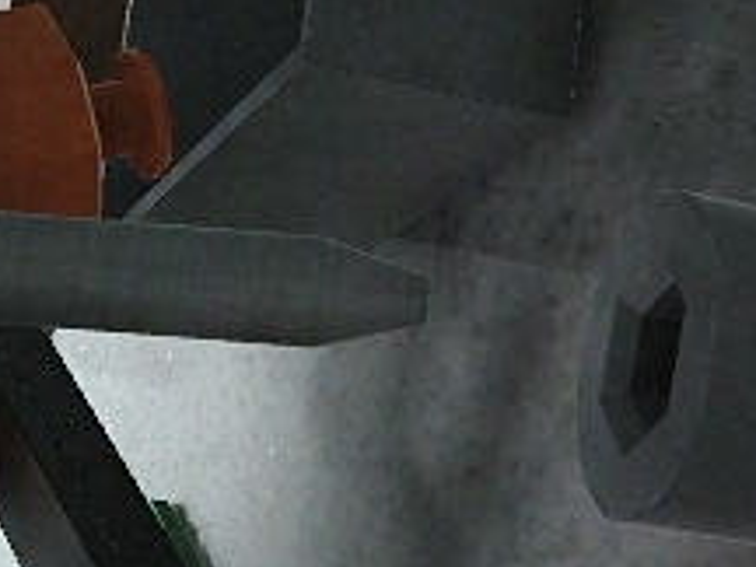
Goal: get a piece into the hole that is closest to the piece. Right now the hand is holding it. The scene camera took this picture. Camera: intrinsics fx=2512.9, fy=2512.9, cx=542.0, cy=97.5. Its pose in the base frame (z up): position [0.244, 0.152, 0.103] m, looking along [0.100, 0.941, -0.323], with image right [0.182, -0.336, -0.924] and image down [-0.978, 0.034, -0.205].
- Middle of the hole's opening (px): (641, 354)
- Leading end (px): (428, 300)
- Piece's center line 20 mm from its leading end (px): (109, 275)
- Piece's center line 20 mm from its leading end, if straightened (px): (116, 241)
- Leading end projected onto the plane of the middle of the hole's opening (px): (653, 343)

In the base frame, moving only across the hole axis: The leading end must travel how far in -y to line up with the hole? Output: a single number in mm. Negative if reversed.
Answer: -1.8

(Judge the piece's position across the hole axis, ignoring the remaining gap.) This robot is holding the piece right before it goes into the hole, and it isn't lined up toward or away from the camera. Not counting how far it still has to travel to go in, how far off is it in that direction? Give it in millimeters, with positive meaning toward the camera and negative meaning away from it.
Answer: +1.8 mm

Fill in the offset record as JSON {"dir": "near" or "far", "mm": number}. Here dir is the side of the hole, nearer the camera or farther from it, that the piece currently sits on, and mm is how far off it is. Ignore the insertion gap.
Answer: {"dir": "near", "mm": 1.8}

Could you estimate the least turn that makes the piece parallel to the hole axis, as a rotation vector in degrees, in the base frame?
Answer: [18, 6, 0]

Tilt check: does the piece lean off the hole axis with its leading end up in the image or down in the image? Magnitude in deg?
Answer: Up, 6 degrees

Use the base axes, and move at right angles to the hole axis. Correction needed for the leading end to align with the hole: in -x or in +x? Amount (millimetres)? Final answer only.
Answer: -x, 0.8 mm

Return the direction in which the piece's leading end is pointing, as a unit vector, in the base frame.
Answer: [0.11, -0.32, -0.94]

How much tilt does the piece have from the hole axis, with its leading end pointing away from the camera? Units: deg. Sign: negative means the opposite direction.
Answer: -19
